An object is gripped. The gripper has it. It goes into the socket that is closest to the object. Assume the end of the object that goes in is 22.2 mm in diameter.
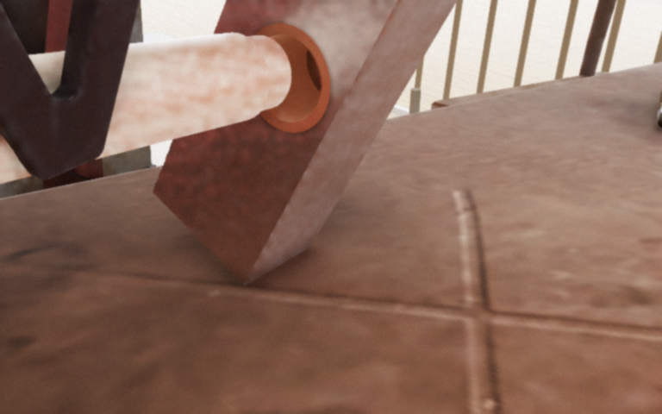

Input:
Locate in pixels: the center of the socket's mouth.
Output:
(285, 79)
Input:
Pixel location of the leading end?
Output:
(266, 71)
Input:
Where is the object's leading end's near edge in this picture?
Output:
(291, 63)
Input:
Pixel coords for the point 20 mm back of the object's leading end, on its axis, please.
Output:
(209, 82)
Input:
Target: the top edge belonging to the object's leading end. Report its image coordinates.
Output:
(256, 35)
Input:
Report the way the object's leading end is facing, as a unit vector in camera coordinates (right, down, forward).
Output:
[0.62, -0.26, 0.74]
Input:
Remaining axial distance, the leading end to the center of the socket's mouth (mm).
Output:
8.2 mm
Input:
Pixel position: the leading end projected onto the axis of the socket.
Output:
(266, 85)
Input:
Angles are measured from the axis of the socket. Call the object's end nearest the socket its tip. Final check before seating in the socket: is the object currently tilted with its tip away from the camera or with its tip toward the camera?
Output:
It is tilted with its tip 2° toward the camera.
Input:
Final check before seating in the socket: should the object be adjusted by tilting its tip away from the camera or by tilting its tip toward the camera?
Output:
It should be adjusted by tilting its tip 2° away from the camera.
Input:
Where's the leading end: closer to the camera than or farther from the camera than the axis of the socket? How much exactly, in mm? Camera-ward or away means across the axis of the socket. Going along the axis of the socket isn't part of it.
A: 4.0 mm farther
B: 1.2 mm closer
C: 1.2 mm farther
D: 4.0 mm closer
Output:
B
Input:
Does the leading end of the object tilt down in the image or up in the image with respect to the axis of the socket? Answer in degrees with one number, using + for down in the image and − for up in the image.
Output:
+4
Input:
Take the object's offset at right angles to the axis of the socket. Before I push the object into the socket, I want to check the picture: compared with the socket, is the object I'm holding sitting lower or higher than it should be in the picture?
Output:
higher
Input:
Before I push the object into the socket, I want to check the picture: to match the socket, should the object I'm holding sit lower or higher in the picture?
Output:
lower
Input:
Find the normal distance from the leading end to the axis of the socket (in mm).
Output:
3.5
